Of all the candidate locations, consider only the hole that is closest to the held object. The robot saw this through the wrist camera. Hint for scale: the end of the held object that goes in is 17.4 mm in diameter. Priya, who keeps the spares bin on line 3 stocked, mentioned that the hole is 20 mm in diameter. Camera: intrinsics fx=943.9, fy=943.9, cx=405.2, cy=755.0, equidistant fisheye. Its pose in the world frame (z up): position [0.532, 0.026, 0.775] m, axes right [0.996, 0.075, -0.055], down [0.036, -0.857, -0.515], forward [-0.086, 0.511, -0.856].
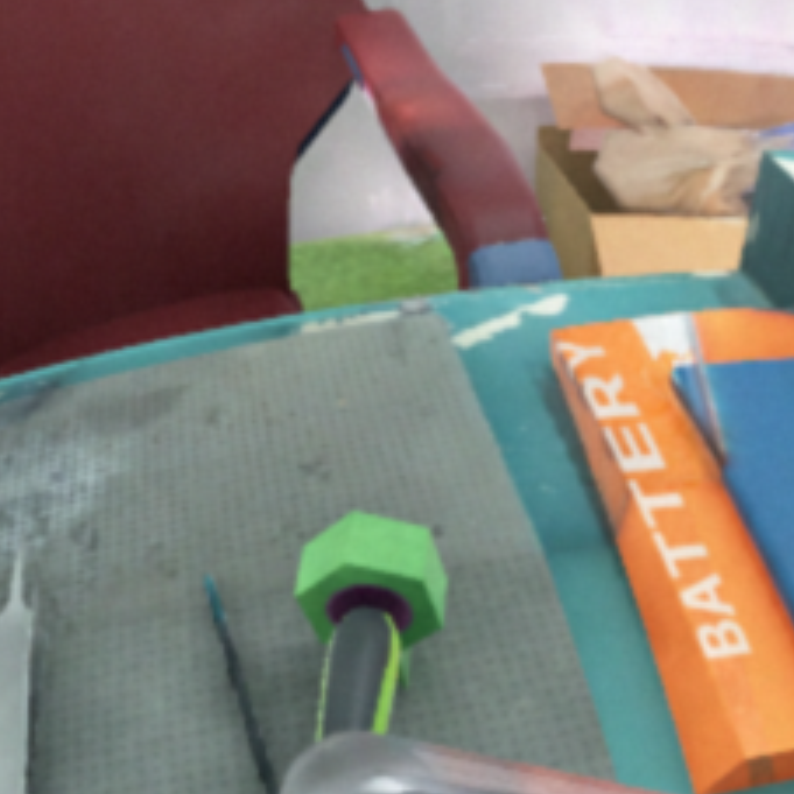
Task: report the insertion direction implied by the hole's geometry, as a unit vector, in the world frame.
[0.00, 1.00, 0.00]
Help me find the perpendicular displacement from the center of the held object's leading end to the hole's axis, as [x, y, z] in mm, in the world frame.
[-0.2, 0.0, -0.2]
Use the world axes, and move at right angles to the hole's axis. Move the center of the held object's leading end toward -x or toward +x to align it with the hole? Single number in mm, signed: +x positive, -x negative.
-0.2
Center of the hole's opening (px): (369, 612)
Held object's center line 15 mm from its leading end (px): (362, 667)
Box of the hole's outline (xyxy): [329, 586, 408, 637]
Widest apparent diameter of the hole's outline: 80 px
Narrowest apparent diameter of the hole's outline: 50 px
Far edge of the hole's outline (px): (366, 636)
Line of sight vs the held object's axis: 52°
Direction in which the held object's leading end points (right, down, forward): [0.09, -0.86, 0.50]
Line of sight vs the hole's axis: 51°
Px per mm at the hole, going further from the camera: 2.5
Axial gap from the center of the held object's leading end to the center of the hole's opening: 2.1 mm
